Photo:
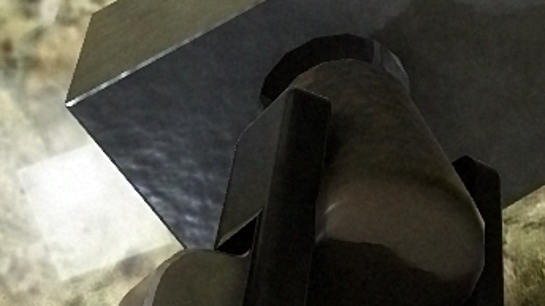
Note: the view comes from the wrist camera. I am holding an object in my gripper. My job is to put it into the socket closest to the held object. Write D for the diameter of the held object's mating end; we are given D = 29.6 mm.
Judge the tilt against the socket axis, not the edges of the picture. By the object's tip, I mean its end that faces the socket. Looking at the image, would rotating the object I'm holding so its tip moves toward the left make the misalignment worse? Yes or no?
No

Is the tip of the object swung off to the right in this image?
Yes.

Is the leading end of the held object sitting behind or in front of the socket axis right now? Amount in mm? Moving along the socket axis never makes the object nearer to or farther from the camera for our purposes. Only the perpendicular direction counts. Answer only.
behind, 2 mm

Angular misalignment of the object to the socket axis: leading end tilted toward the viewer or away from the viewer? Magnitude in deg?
away, 3°

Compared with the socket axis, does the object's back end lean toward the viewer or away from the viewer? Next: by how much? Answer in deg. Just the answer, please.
toward, 3°
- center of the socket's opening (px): (336, 106)
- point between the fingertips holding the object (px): (372, 149)
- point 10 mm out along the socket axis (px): (347, 130)
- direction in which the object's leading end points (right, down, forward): [-0.24, -0.34, 0.91]
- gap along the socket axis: 2 mm
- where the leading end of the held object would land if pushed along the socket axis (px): (338, 114)
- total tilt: 4°
